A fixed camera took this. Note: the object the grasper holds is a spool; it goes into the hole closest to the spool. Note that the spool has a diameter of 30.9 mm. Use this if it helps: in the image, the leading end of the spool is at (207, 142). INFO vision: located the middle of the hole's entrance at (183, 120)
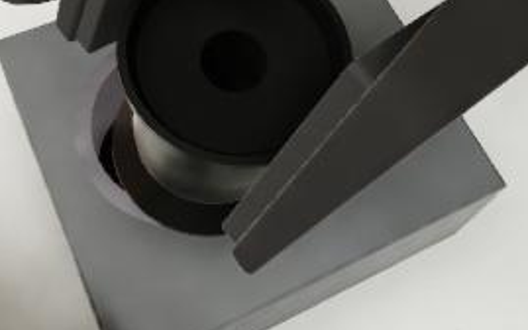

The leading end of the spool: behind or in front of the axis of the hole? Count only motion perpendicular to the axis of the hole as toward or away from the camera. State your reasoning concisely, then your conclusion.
Lower end at (207, 142), hole at (183, 120)
Gap along the axis ≈ 4.8 mm
Pushed straight in, it lands at (206, 153)
Its miss has a component of 30.5 px toward the viewer
Scale that way ≈ 5.46 px/mm
Offset = 30.5 / 5.46 = 5.6 mm
So: In front
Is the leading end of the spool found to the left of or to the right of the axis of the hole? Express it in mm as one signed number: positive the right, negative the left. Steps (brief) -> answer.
Lower end at (207, 142), hole at (183, 120)
Gap along the axis ≈ 4.8 mm
Pushed straight in, it lands at (206, 153)
Its miss has a component of 25.7 px to the right
Scale that way ≈ 5.84 px/mm
Offset = 25.7 / 5.84 = 4.4 mm
So: +4.4
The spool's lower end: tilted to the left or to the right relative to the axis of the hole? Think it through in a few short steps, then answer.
Lower end at (207, 142)
30 mm back along its center line: (233, 64)
If it were straight, that would be at (219, 57)
The difference has a component of 14.5 px to the right
At about 7.46 px/mm, that's 14.5 / 7.46 = 1.9 mm
Its back end leans asin(1.9 / 30) = 4° that way, so its lower end points to the left
So: Left
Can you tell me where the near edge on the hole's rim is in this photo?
(173, 209)
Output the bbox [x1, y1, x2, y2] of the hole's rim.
[91, 40, 274, 210]
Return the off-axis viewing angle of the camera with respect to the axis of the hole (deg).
23°
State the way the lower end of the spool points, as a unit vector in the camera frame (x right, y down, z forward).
[-0.18, 0.49, 0.85]
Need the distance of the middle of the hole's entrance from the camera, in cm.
14.4 cm
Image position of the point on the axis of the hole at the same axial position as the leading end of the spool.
(184, 109)
